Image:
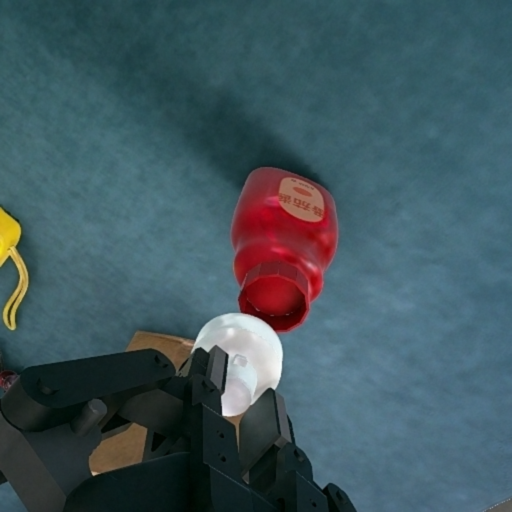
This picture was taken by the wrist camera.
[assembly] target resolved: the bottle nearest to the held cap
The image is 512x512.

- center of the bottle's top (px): [273, 304]
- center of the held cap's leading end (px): [238, 351]
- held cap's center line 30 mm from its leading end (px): [229, 390]
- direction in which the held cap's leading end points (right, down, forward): [0.10, -0.36, 0.93]
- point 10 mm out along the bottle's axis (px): [272, 316]
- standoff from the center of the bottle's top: 21 mm
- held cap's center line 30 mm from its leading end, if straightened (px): [228, 397]
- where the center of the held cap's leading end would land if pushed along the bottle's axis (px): [244, 324]

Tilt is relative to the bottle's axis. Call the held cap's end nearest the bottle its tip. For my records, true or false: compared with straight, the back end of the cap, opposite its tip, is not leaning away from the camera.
True

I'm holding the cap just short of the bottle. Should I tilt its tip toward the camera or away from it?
Toward the camera.

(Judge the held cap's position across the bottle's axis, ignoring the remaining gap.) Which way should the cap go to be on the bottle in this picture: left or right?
right

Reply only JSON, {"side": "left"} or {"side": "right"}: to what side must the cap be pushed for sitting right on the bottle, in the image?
{"side": "right"}

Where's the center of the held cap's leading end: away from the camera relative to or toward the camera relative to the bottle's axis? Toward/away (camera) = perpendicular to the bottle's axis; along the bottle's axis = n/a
away
